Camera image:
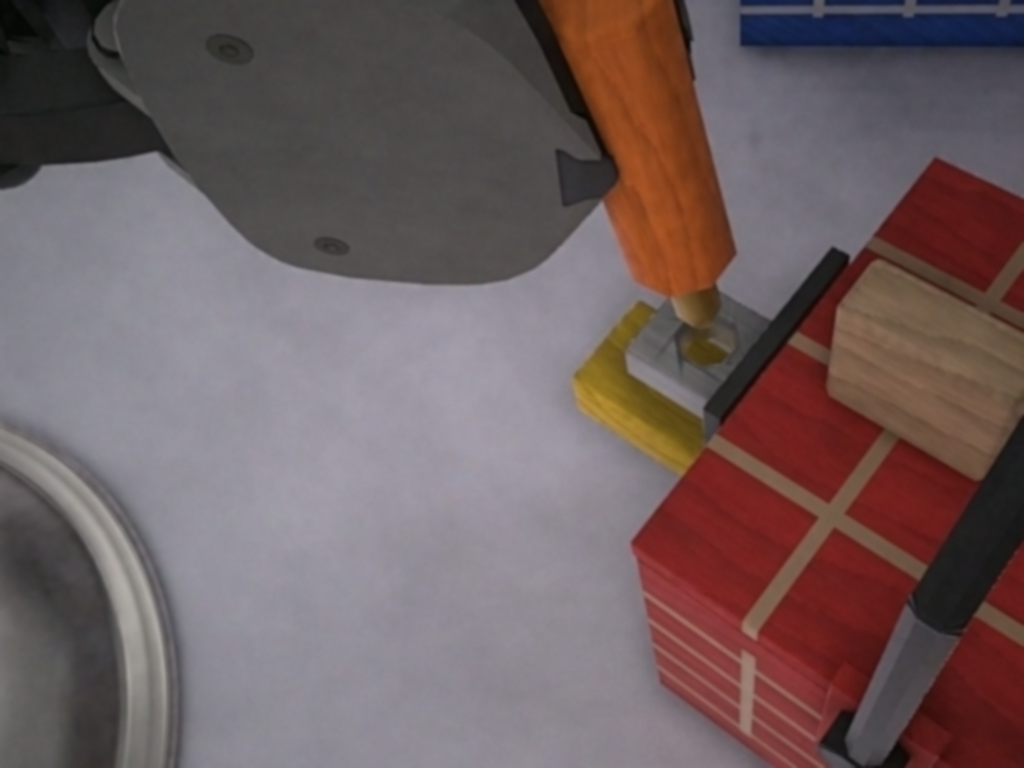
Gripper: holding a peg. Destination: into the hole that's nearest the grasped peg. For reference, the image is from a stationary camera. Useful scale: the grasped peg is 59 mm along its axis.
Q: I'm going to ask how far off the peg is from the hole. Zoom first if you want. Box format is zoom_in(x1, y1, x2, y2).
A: zoom_in(580, 220, 860, 500)
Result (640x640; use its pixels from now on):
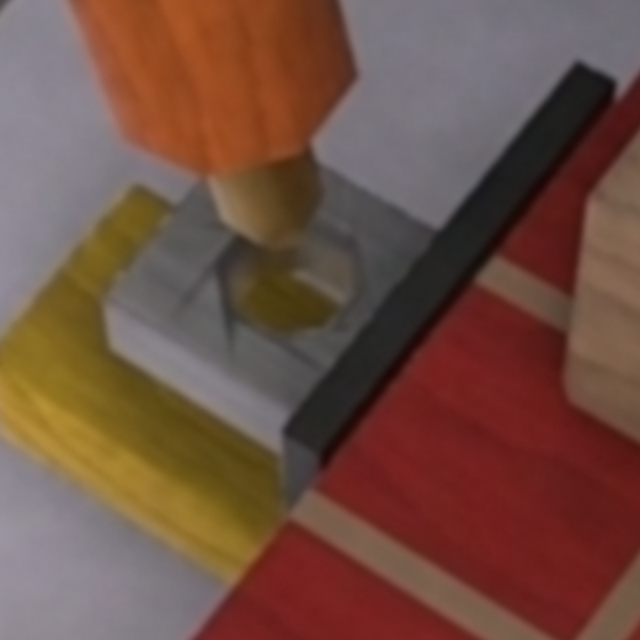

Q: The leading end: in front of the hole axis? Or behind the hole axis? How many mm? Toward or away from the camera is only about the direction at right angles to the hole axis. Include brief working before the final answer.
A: Leading end at (281, 227), hole at (289, 274)
Gap along the axis ≈ 11.8 mm
Pushed straight in, it lands at (285, 325)
Its miss has a component of 50.5 px toward the viewer
Scale that way ≈ 13.88 px/mm
Offset = 50.5 / 13.88 = 3.6 mm
=> In front, 3.6 mm

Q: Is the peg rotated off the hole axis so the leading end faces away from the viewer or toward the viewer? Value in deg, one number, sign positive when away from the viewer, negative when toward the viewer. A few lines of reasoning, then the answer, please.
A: If it were straight, the peg would be seen about 31° from end-on
It's seen about 34° from end-on
Its upper end leans 34 - 31 = 3° away from the viewer, so its leading end points toward the viewer
=> -3

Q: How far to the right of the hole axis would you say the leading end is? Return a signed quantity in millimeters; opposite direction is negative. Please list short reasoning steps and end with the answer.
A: Leading end at (281, 227), hole at (289, 274)
Gap along the axis ≈ 11.8 mm
Pushed straight in, it lands at (285, 325)
Its miss has a component of 6.0 px to the left
Scale that way ≈ 16.18 px/mm
Offset = 6.0 / 16.18 = 0.4 mm
=> -0.4

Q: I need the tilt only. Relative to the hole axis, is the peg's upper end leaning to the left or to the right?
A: Left

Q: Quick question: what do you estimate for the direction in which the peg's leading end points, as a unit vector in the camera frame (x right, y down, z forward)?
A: [0.30, 0.49, 0.82]

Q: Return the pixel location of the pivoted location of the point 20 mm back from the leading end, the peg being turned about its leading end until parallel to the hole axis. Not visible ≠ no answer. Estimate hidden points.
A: (274, 30)

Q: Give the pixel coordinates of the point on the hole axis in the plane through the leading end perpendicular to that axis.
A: (286, 174)

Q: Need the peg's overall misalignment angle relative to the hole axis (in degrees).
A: 9 deg
